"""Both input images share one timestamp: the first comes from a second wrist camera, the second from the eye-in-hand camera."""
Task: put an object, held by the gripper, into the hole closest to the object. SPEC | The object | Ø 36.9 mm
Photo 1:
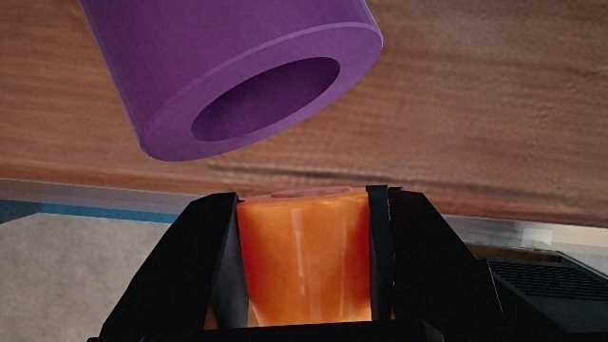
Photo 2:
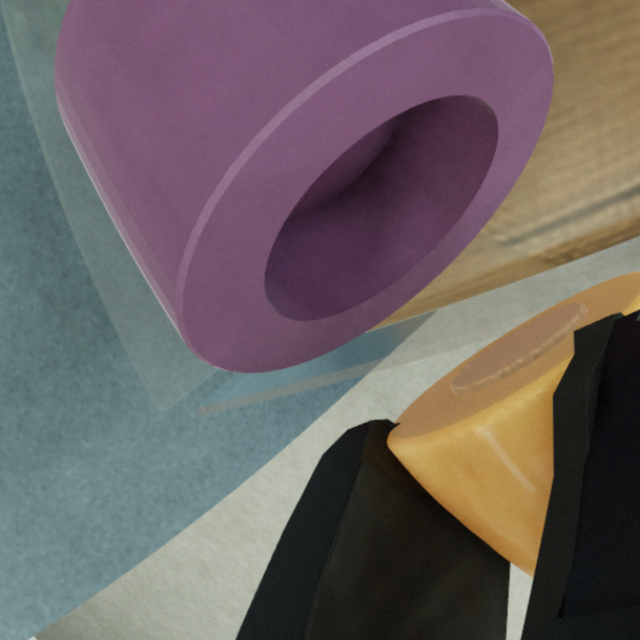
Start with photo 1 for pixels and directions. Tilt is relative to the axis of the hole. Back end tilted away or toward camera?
away

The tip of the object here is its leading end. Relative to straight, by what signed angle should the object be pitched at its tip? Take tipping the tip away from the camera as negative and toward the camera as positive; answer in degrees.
-11°

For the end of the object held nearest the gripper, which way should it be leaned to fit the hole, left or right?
right
